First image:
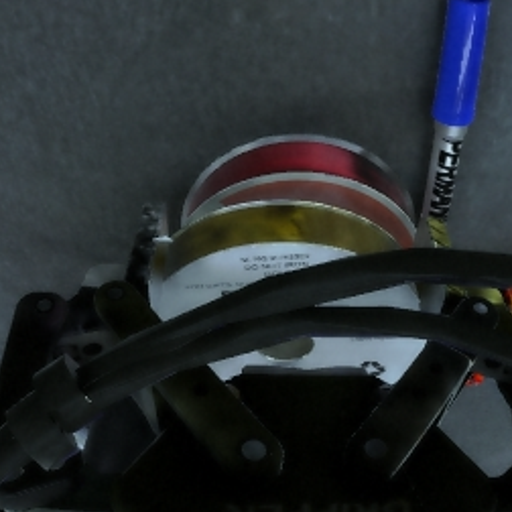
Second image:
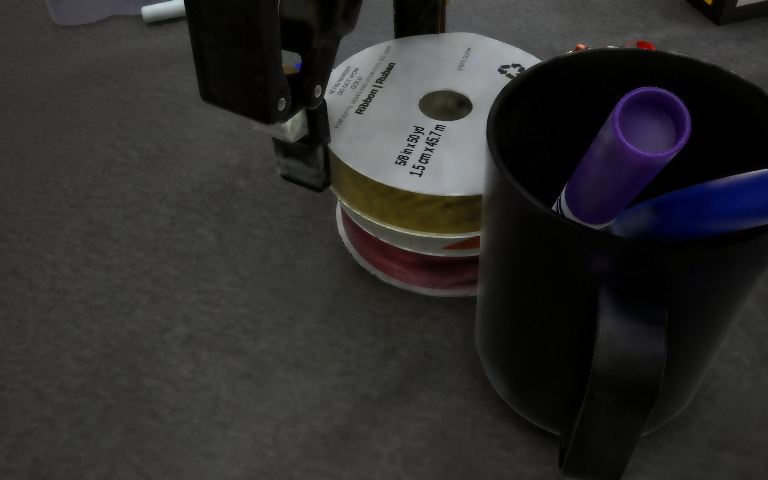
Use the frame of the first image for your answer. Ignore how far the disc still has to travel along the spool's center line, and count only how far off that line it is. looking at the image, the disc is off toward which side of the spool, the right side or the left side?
the left side

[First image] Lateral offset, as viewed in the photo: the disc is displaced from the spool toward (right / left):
Left

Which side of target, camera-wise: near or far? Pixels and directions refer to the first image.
Near.

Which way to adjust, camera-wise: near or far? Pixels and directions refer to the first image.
Far.

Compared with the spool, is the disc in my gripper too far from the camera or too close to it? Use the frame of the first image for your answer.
It's too close to the camera.

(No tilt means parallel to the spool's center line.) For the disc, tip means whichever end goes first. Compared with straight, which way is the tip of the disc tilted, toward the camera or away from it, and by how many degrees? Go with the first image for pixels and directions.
Toward the camera, 2°

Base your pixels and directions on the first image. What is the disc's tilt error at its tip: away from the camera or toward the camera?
The tip is off by 2° toward the camera.

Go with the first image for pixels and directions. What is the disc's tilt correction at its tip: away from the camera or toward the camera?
The tip needs 2° away from the camera.
